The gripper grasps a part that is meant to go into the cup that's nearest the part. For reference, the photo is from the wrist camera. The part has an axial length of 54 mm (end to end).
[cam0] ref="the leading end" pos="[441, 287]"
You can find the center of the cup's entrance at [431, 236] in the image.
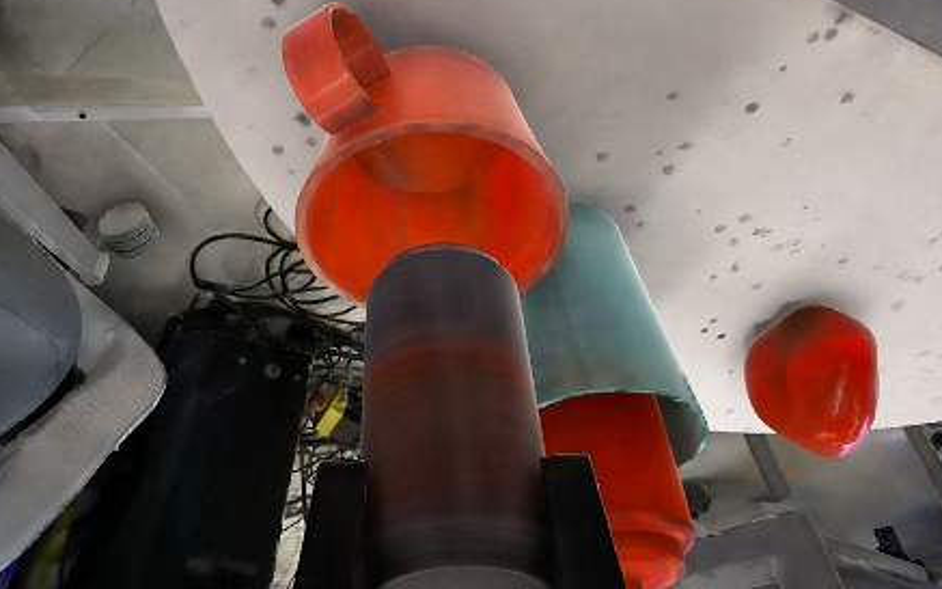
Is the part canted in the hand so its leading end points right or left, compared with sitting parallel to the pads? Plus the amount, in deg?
2° left

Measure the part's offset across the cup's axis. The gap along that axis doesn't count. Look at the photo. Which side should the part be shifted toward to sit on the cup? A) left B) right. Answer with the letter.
A

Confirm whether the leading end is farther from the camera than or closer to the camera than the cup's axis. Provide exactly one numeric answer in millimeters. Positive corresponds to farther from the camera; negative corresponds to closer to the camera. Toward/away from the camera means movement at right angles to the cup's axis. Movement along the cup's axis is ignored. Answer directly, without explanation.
-8

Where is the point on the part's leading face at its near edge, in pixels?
[439, 239]

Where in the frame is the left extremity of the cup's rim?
[306, 242]

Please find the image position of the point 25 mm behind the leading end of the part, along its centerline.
[448, 406]

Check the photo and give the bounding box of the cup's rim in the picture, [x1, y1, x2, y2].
[305, 134, 558, 314]

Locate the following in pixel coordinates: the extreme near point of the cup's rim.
[425, 133]

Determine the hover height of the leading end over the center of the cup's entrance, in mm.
22

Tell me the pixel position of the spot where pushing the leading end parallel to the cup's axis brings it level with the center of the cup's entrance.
[436, 207]
